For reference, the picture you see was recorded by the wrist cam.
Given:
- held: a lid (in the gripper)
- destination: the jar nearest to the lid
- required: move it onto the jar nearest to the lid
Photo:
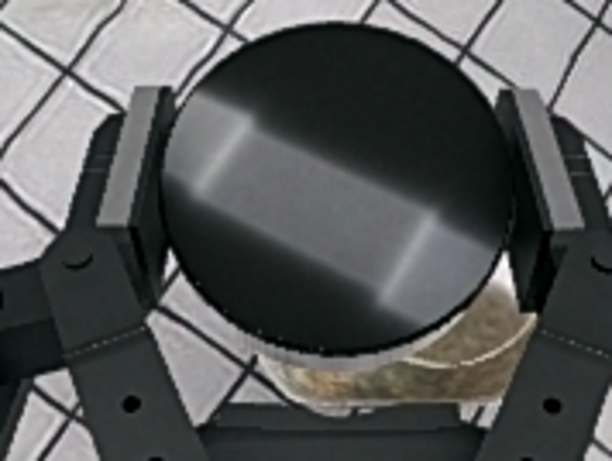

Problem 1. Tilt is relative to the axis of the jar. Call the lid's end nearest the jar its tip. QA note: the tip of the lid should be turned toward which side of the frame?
Left

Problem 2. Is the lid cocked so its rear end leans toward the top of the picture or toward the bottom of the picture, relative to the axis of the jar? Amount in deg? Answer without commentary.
Up, 8 degrees

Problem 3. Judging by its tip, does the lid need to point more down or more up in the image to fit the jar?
up

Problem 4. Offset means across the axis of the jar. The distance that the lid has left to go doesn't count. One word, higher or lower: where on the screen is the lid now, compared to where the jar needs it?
higher
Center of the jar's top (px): (449, 254)
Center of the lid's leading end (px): (335, 208)
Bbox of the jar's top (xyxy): [340, 148, 550, 365]
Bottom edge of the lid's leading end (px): (337, 372)
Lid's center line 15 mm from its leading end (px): (338, 179)
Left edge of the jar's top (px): (339, 253)
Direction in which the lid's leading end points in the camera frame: [0.00, 0.37, 0.93]
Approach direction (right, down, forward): [-0.11, 0.24, 0.96]
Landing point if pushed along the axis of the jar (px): (316, 238)
